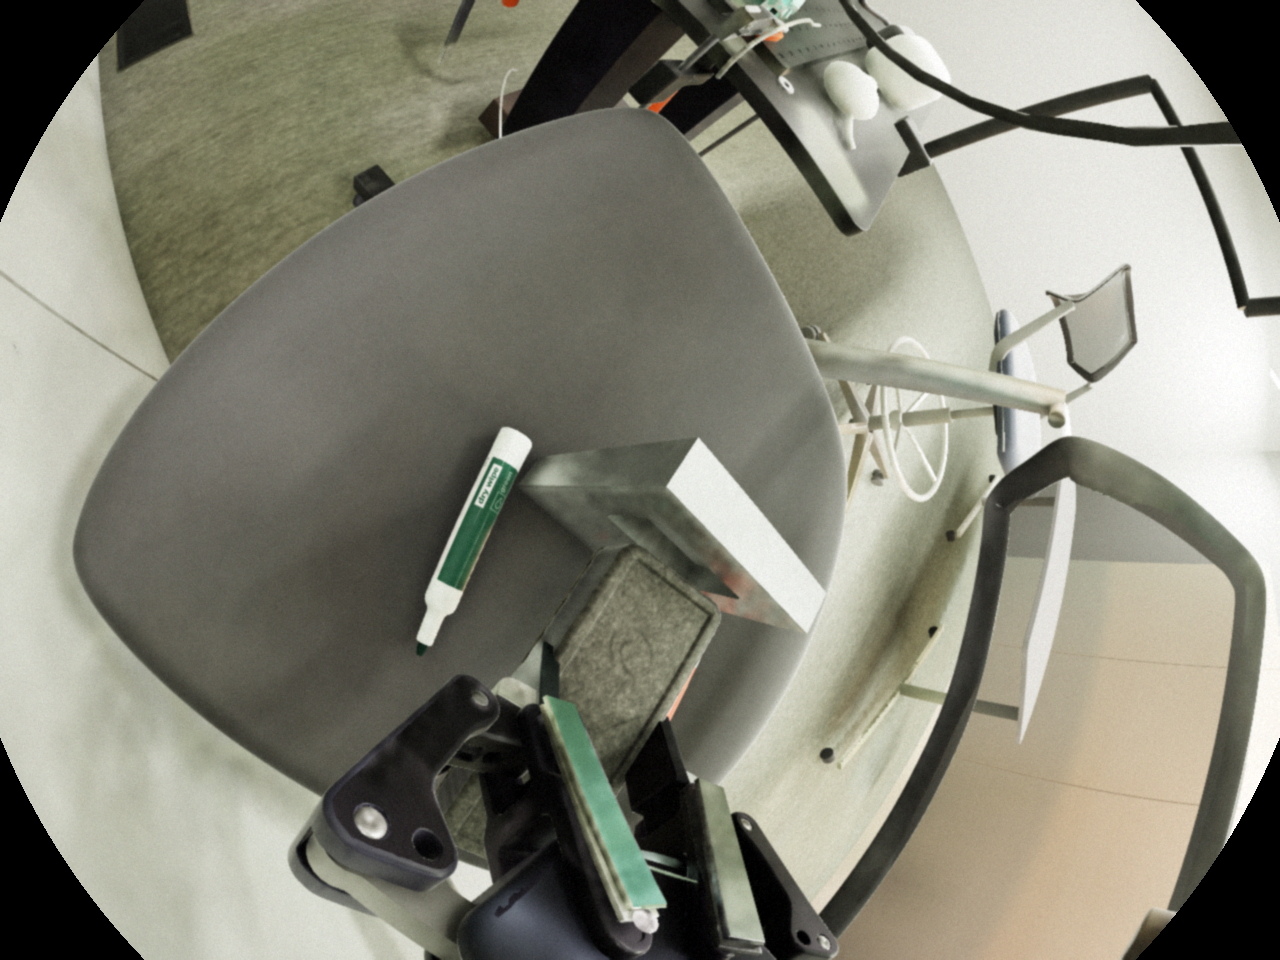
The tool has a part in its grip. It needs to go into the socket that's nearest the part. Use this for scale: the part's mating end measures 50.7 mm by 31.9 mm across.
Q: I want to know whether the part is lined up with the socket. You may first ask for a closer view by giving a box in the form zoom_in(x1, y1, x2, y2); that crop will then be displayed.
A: zoom_in(540, 470, 810, 740)
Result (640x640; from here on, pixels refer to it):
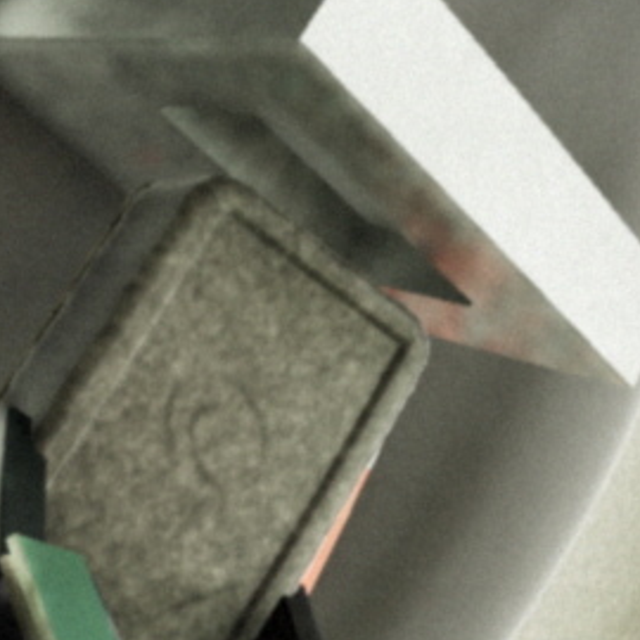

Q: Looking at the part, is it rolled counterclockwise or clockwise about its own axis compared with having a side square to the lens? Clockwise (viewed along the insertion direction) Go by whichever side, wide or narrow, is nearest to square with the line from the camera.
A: Clockwise

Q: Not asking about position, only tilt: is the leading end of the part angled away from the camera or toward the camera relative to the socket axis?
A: Away

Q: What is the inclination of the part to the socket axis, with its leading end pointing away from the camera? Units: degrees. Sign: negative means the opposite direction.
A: +2

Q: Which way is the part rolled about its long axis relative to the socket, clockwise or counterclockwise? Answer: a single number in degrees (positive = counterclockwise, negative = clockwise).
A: +11
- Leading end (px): (291,248)
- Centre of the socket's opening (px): (316,208)
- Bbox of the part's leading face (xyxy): [152, 165, 437, 323]
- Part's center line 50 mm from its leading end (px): (131,508)
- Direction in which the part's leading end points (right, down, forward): [0.51, -0.77, 0.39]
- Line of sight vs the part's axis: 75°
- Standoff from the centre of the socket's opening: 8.5 mm
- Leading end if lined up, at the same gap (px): (291,250)
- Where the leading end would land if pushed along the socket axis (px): (317,206)
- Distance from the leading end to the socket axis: 1.5 mm
